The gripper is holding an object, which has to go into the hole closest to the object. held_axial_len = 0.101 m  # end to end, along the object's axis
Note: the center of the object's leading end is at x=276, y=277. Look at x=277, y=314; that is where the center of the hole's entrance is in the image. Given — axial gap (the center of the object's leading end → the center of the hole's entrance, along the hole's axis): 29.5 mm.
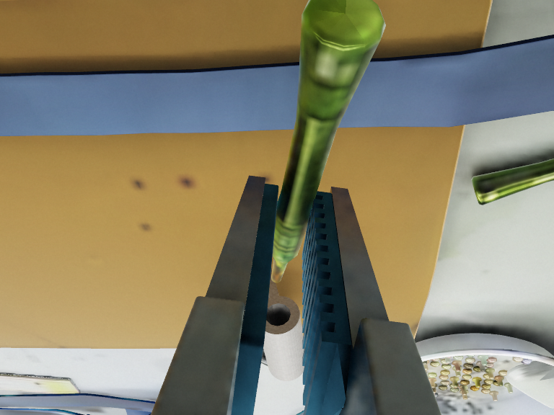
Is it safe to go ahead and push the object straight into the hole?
No. Tilt the object's back end 8° to the left and 17° away from the viewer, pivoting on its leading end. Shift the object 1.7 mm to the left and 5.1 mm away from the viewer. Then guide it straight in.
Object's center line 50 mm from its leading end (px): x=296, y=202
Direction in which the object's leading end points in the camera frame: [-0.08, 0.45, 0.89]
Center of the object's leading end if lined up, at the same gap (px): x=268, y=265
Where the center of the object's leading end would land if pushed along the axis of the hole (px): x=284, y=326
